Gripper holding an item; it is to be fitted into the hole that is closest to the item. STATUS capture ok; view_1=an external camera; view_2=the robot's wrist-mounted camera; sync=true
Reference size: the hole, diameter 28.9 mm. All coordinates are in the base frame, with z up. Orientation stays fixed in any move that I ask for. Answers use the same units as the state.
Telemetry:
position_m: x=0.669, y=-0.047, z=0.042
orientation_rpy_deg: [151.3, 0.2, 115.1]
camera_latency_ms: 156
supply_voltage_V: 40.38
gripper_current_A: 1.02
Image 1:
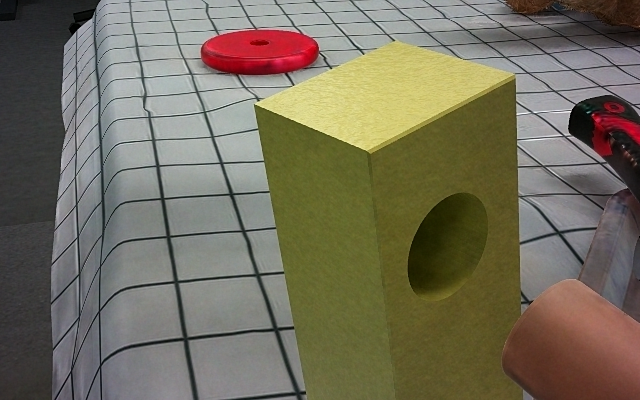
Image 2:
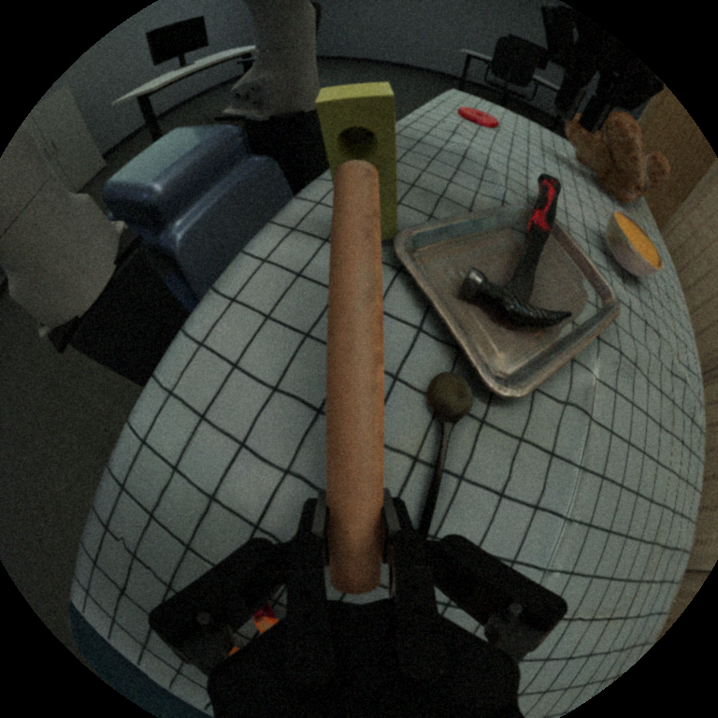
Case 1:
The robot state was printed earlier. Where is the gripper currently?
x=0.669, y=-0.047, z=0.042
